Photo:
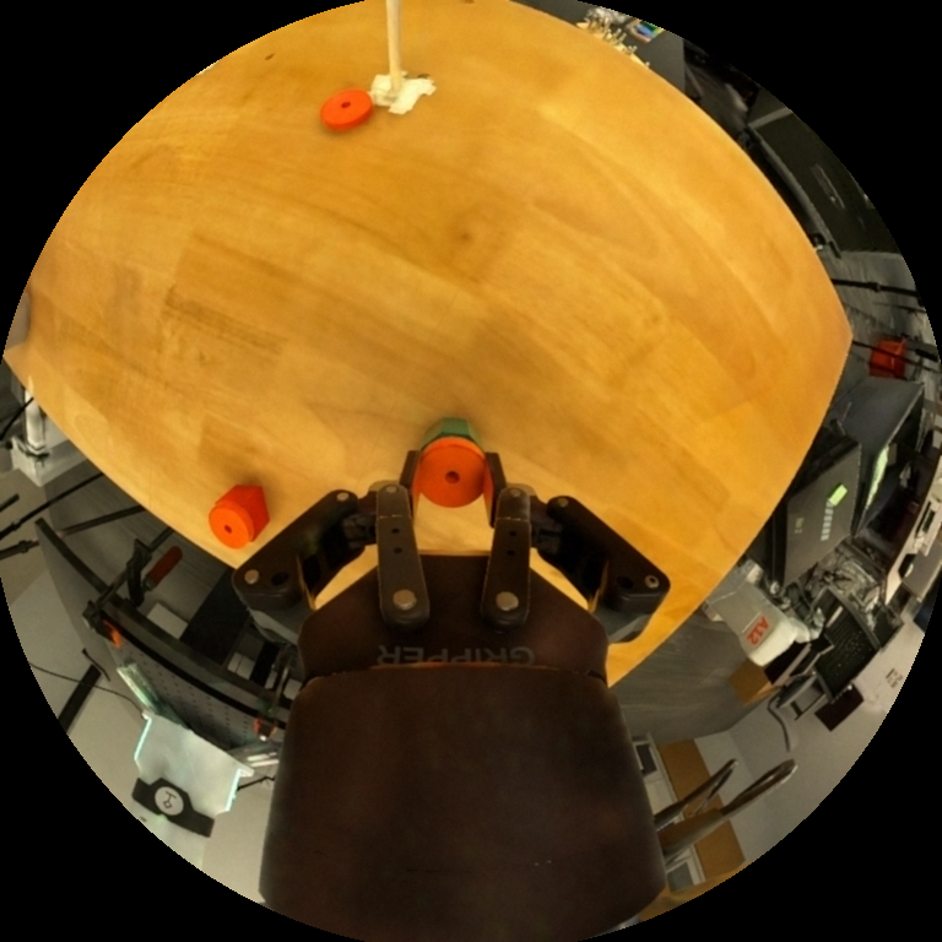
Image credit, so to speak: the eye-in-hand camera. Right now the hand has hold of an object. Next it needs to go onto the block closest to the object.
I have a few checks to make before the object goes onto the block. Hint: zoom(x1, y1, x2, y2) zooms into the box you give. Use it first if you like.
zoom(380, 410, 520, 550)
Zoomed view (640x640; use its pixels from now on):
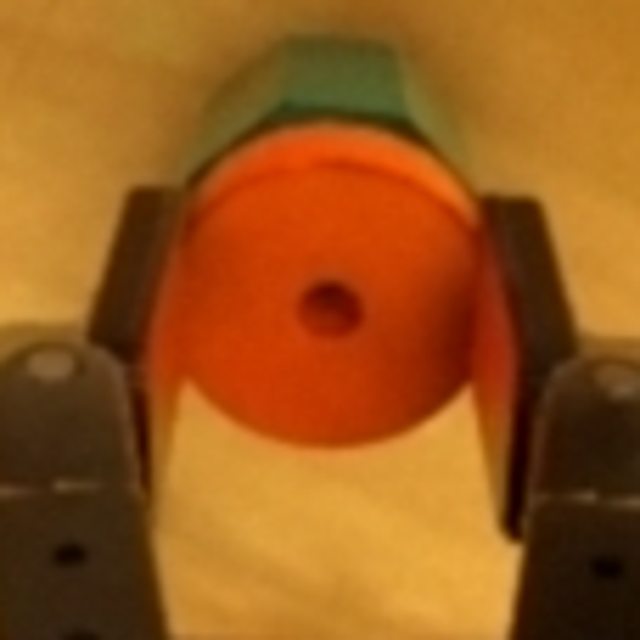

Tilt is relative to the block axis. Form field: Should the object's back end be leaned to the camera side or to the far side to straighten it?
The back end should be leaned 5.3° to the camera side.

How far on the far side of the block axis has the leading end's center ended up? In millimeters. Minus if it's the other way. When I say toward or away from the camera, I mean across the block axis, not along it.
-3

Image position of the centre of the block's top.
(329, 252)

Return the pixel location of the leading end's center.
(330, 272)

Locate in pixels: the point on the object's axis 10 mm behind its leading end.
(330, 314)

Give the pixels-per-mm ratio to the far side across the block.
7.5

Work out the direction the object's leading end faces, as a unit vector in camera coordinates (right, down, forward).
[-0.04, -0.47, 0.88]

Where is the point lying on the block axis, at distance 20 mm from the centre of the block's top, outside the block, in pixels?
(331, 318)

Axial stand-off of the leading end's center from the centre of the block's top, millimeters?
13 mm

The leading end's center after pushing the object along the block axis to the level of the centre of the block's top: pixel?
(330, 233)

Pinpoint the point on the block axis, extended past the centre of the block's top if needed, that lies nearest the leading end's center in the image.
(330, 292)

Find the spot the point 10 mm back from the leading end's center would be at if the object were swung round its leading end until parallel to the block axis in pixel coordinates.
(331, 306)
